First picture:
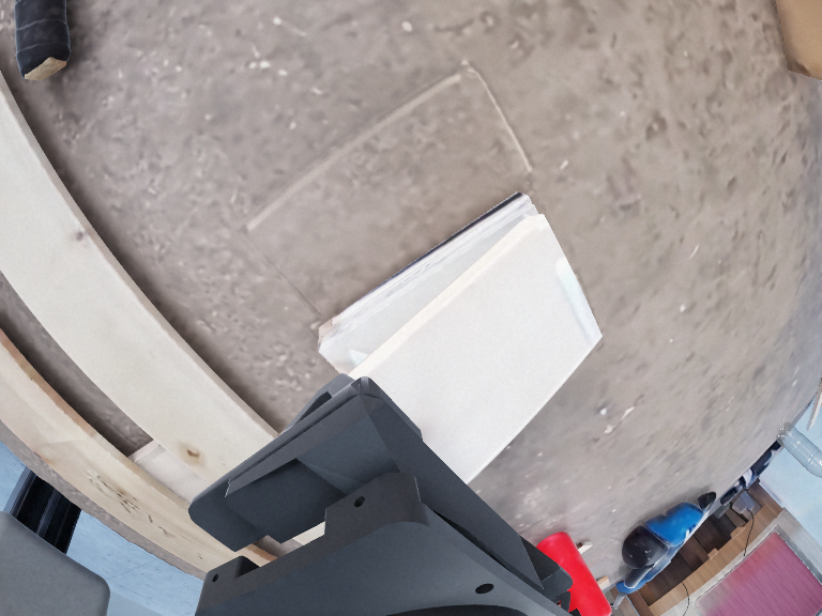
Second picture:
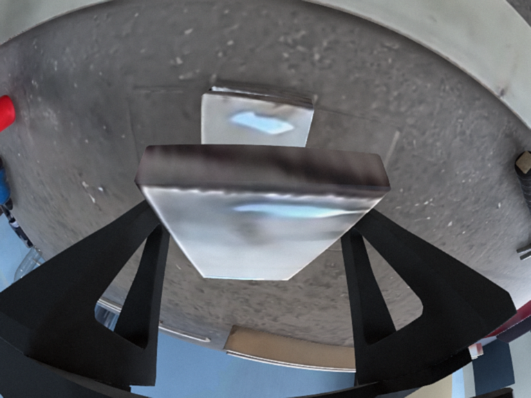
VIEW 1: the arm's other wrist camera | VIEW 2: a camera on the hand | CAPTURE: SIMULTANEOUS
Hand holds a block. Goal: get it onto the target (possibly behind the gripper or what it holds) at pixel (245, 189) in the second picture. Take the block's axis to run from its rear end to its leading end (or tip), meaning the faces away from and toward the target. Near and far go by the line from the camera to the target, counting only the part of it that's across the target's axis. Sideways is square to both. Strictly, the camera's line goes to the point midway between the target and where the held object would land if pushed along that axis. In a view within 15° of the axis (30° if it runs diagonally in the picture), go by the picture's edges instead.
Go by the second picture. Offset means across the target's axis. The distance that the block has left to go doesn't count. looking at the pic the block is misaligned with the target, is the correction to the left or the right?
to the left
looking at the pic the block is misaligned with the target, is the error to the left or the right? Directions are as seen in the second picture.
to the right
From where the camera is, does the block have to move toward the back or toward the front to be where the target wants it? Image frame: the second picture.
back
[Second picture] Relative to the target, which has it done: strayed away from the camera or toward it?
toward
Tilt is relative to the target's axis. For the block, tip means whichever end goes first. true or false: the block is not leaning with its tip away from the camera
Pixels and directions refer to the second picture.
true
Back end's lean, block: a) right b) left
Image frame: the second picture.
a
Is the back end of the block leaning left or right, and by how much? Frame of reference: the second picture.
Right, 14°
